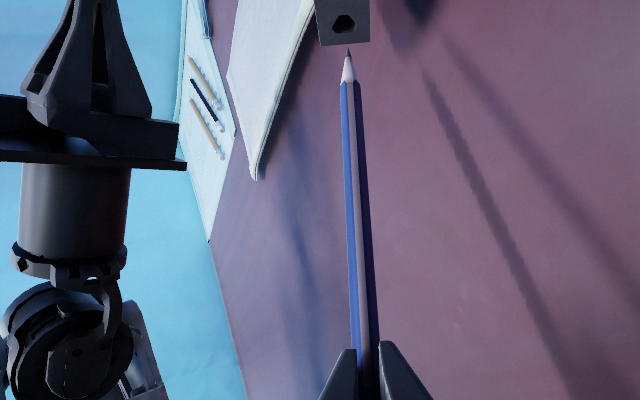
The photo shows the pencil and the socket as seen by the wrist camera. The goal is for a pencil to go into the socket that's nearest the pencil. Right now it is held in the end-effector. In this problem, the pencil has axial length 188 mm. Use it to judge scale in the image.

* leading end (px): (347, 47)
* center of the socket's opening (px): (344, 25)
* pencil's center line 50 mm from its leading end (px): (354, 160)
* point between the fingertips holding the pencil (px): (368, 365)
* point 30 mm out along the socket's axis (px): (347, 91)
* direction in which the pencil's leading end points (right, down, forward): [-0.01, -0.86, 0.50]
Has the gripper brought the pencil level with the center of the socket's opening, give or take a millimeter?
no
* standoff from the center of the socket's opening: 7 mm
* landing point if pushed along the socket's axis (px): (347, 33)
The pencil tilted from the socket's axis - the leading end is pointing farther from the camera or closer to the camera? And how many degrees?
farther, 5°
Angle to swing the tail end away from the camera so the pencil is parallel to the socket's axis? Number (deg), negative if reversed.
5
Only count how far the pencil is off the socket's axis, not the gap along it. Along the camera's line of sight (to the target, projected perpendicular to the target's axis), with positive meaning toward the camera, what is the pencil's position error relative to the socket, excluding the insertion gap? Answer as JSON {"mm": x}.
{"mm": -4}
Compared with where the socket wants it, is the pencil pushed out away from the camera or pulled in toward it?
Pushed out
